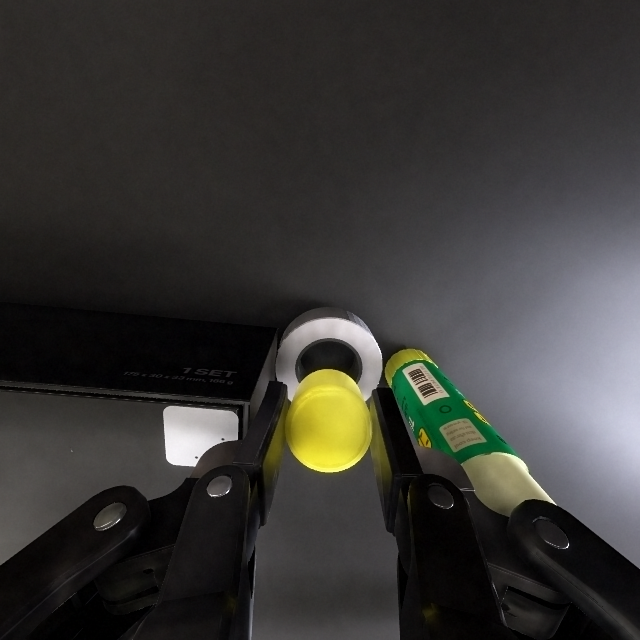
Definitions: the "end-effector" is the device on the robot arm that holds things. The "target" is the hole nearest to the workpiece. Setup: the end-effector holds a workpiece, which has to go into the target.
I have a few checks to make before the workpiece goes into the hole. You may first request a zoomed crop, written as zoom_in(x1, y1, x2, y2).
zoom_in(210, 330, 410, 530)
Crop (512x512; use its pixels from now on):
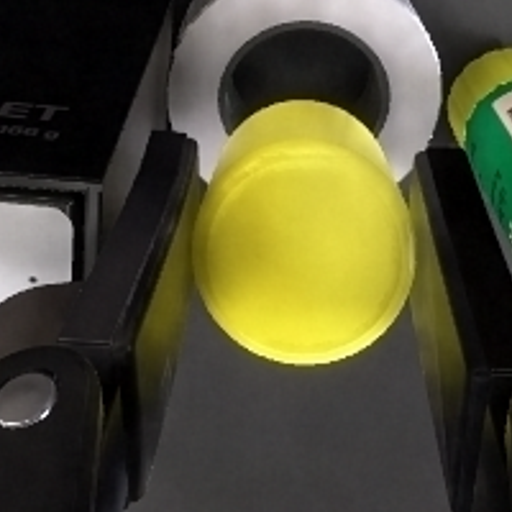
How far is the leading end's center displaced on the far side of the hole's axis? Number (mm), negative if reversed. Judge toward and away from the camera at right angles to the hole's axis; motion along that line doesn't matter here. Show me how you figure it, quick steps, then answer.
Leading end at [302, 187], hole at [304, 101]
Gap along the axis ≈ 30.2 mm
Pushed straight in, it lands at [295, 104]
Its miss has a component of 2.6 px away from the camera
Scale that way ≈ 4.15 px/mm
Offset = 2.6 / 4.15 = 0.6 mm
Answer: +0.6
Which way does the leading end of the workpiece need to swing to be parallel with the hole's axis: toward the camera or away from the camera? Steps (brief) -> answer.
If it were straight, the workpiece would be seen about 35° from end-on
It's seen about 17° from end-on
Its back end leans 35 - 17 = 18° toward the camera, so its leading end points away from the camera
Answer: Toward
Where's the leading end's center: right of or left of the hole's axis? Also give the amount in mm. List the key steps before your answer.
Leading end at [302, 187], hole at [304, 101]
Gap along the axis ≈ 30.2 mm
Pushed straight in, it lands at [295, 104]
Its miss has a component of 9.0 px left
Scale that way ≈ 4.63 px/mm
Offset = 9.0 / 4.63 = 1.9 mm
Answer: Left, 1.9 mm
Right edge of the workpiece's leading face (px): [390, 180]
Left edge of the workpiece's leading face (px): [214, 195]
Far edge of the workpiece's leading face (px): [309, 275]
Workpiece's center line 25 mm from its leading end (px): [303, 243]
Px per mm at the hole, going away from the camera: 4.2
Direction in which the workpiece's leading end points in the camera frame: [0.02, 0.00, 1.00]
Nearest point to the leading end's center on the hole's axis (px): [312, 183]
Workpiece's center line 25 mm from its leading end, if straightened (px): [310, 293]
